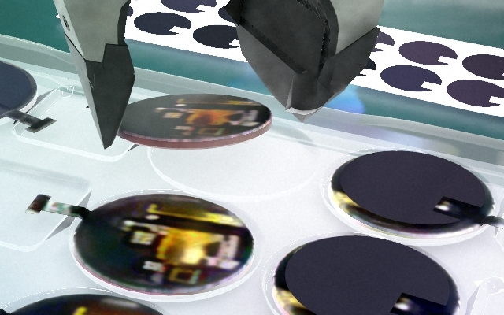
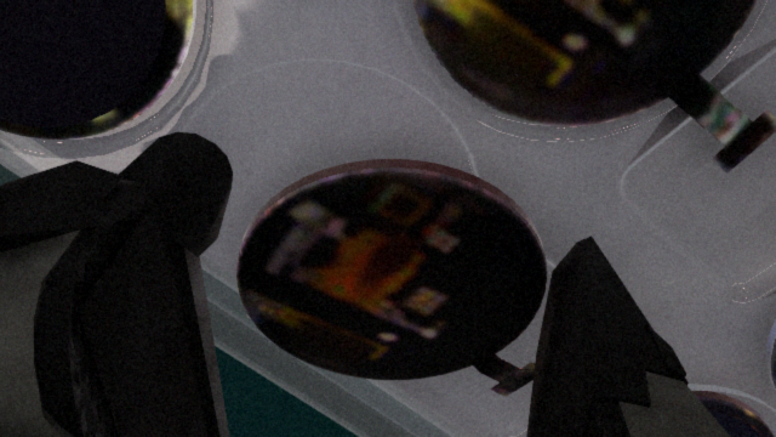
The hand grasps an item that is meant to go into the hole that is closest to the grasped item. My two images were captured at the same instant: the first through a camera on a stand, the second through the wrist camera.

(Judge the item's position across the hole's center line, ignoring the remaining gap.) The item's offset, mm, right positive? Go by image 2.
11.2 mm
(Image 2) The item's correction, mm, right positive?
-11.2 mm
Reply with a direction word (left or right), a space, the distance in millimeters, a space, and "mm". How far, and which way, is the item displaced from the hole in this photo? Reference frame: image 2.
right 11.2 mm
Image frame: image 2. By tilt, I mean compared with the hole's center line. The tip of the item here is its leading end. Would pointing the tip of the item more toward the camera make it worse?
Yes
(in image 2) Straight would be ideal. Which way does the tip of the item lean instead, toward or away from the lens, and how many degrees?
Toward the lens, 11°
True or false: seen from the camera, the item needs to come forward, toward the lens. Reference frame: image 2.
True
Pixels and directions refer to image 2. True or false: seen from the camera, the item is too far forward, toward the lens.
False
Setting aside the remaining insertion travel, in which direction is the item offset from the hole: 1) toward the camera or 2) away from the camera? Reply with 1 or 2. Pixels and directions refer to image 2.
2
